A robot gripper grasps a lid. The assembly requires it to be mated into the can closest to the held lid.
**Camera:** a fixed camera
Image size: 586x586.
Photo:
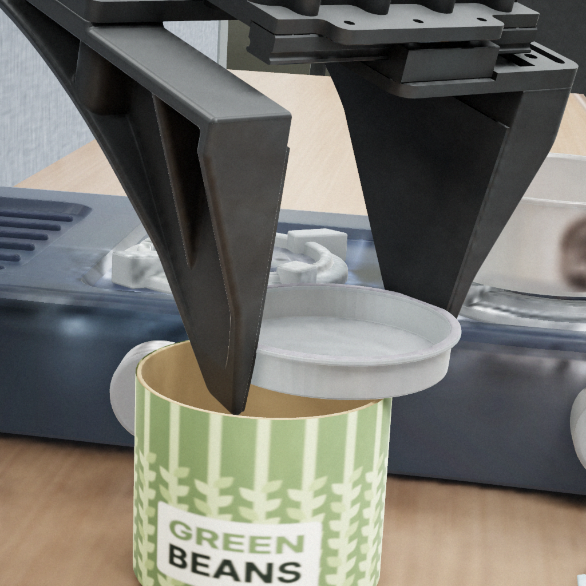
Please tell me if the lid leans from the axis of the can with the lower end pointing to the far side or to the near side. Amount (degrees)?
far side, 1°
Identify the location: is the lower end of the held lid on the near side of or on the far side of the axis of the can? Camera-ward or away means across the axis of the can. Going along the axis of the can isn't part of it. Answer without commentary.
far side
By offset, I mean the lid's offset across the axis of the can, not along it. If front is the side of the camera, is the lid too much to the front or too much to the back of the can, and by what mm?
Too much to the back, 10.5 mm.
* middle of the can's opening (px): (264, 373)
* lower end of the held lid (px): (331, 359)
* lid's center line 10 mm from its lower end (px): (333, 321)
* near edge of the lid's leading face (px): (331, 400)
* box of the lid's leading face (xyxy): [214, 323, 447, 400]
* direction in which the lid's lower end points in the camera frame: [-0.05, 0.96, 0.28]
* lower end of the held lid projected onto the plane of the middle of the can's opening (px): (330, 364)
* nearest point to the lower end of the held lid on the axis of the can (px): (265, 368)
